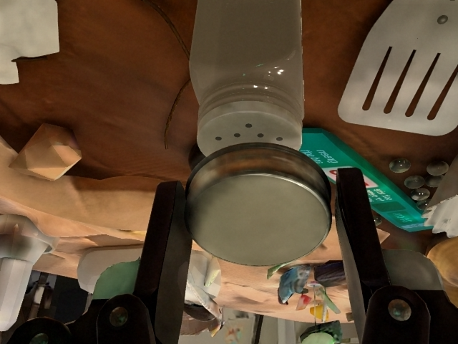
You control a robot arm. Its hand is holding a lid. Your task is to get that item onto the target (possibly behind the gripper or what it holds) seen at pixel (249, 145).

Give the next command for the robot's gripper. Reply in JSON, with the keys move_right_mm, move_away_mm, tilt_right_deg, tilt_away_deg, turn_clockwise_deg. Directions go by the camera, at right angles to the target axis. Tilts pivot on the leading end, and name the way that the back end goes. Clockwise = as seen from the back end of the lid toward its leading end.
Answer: {"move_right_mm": -3.2, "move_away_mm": 13.5, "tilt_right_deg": 0, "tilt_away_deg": 17, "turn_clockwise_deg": 0}

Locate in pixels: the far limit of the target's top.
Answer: [248, 171]

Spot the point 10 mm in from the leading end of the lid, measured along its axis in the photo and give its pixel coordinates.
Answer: [256, 222]

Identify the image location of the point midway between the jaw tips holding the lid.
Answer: [257, 187]

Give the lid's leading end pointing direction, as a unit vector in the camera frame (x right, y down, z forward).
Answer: [0.06, -0.68, 0.73]

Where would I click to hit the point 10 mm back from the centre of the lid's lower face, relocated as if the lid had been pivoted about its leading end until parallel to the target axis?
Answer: [256, 227]

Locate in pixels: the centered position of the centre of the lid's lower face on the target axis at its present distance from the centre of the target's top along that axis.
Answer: [247, 214]

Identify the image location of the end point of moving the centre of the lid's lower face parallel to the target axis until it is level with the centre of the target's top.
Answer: [258, 123]
